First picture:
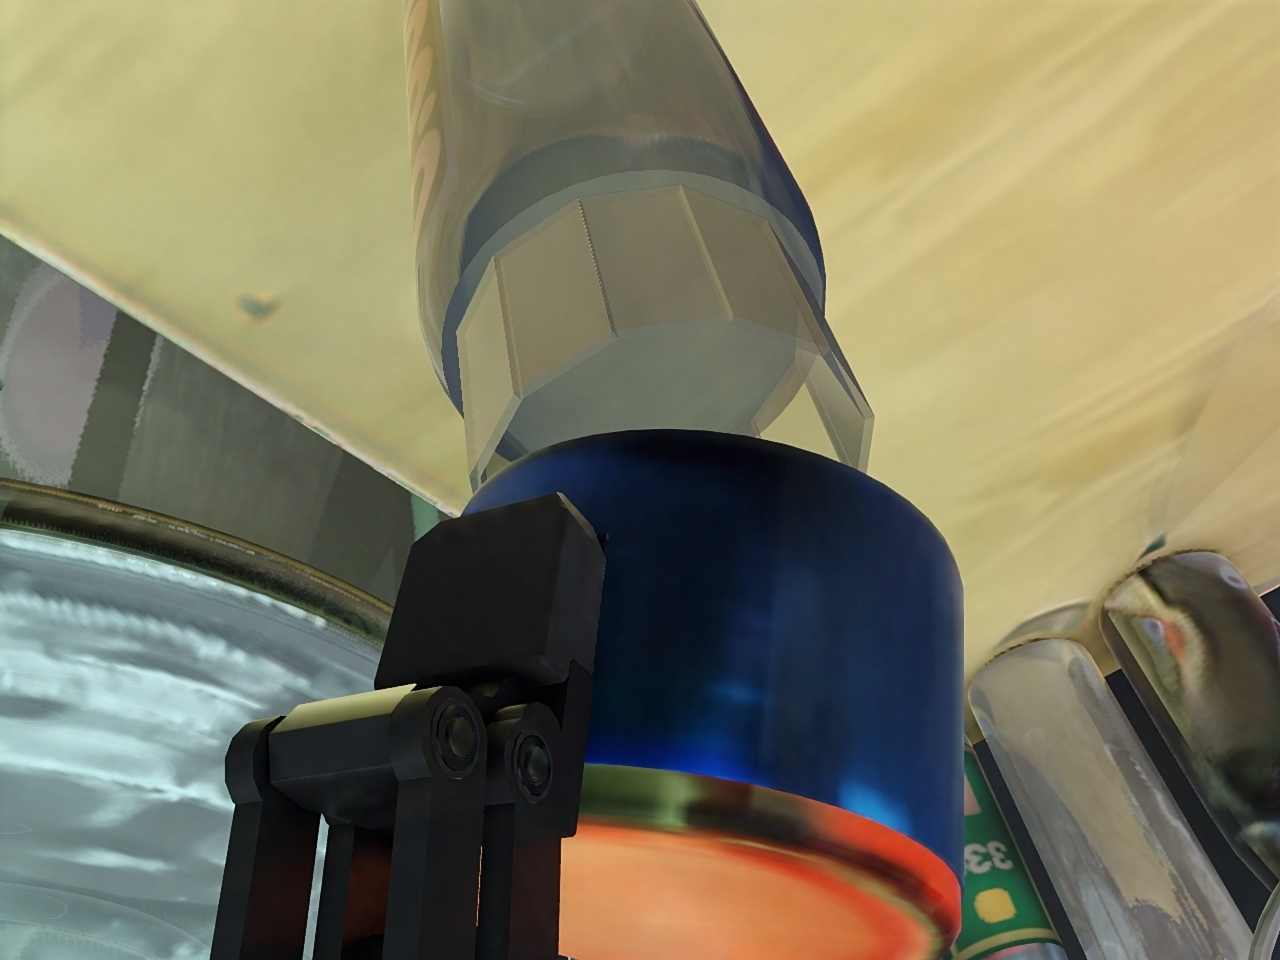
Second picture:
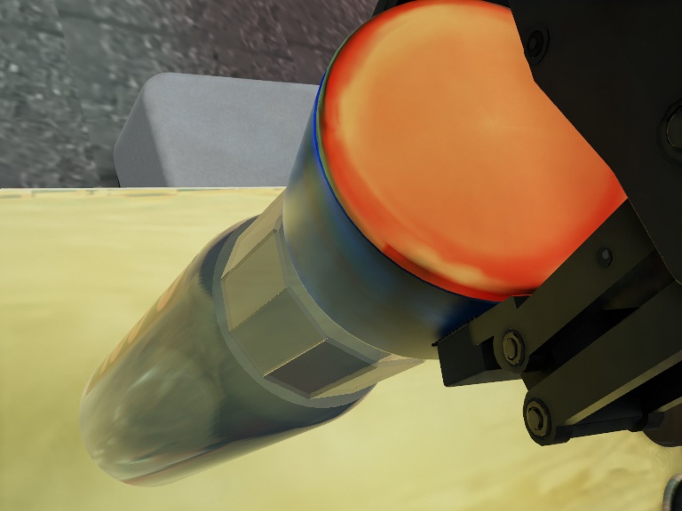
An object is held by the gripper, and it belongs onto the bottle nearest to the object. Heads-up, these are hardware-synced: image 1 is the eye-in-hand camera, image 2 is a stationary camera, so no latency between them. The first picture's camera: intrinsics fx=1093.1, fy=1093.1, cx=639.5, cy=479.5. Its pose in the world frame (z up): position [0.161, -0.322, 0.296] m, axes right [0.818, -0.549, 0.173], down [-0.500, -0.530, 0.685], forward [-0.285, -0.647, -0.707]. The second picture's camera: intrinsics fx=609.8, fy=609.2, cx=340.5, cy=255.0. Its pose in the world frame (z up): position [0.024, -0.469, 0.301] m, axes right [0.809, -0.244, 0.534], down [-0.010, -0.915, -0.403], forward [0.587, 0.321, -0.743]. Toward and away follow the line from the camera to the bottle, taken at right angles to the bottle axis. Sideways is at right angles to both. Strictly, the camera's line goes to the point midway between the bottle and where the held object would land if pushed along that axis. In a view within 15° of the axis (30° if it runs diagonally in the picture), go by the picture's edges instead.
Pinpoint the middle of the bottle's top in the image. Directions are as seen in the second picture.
(374, 259)
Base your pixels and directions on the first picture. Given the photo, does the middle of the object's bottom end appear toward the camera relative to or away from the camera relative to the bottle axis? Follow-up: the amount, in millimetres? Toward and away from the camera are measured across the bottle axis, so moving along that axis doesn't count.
toward, 0.1 mm
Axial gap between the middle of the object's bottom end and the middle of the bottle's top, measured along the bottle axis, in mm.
17.9 mm
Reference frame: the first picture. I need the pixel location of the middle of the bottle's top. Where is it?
(677, 484)
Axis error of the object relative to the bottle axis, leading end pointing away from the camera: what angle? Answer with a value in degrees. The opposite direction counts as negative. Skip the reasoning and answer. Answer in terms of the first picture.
-7
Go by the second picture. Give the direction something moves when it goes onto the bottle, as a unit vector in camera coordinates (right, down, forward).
[-0.53, 0.40, 0.74]
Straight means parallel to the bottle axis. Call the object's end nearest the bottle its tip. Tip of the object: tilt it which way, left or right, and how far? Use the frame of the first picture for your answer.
20° to the left
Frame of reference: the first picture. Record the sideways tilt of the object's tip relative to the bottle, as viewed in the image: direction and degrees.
Right, 20°
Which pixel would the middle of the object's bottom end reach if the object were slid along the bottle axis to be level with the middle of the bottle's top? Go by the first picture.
(674, 484)
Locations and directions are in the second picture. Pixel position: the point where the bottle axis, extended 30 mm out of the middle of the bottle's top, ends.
(453, 204)
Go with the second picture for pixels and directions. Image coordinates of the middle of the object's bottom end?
(417, 227)
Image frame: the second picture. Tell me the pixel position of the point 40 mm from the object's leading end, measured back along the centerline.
(491, 128)
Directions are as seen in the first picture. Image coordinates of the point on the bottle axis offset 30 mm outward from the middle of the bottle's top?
(726, 659)
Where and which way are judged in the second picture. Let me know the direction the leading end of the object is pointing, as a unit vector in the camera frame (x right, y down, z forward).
[-0.21, 0.39, 0.90]
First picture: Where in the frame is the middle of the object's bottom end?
(702, 582)
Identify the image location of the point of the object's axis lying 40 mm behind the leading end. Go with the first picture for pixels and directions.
(663, 910)
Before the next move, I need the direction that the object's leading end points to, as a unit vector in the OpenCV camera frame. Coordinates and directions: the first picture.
[0.14, -0.81, 0.57]
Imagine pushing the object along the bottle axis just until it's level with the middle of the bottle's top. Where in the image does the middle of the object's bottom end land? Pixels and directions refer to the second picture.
(373, 258)
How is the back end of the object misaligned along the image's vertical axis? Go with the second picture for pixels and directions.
Tilted up
